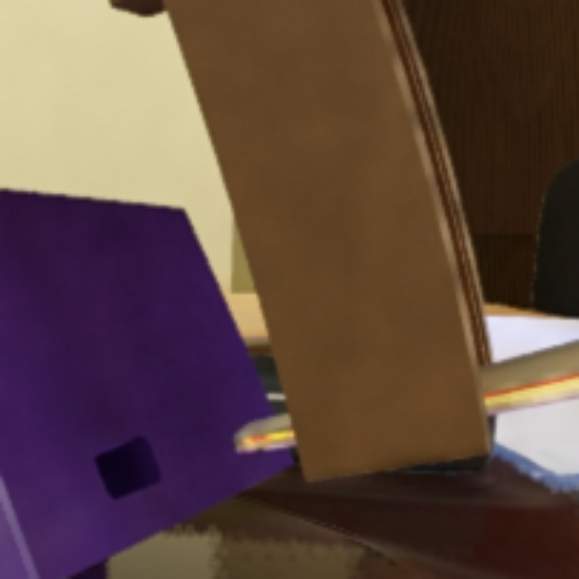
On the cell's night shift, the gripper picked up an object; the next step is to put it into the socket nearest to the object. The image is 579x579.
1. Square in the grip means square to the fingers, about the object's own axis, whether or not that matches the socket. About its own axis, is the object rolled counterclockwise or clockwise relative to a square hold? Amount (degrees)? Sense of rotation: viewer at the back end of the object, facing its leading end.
0 degrees

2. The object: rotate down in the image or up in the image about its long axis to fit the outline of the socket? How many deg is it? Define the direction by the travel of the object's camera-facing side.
Up, 9 degrees

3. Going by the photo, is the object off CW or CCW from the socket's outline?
It's off 9° CCW.

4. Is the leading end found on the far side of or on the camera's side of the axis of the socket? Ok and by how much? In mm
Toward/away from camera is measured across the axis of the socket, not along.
Camera's side, 0.3 mm

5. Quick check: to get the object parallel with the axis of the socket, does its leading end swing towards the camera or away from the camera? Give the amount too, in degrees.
Away, 1 degree

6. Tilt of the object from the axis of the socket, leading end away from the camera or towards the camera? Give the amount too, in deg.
Towards, 1 degree

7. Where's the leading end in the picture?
(244, 437)

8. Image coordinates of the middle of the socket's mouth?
(129, 466)

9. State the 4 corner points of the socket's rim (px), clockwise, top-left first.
(90, 451), (145, 434), (164, 480), (110, 501)

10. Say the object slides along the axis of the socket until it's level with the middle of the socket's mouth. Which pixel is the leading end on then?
(133, 483)

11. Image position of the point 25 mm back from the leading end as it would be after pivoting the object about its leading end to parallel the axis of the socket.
(508, 315)
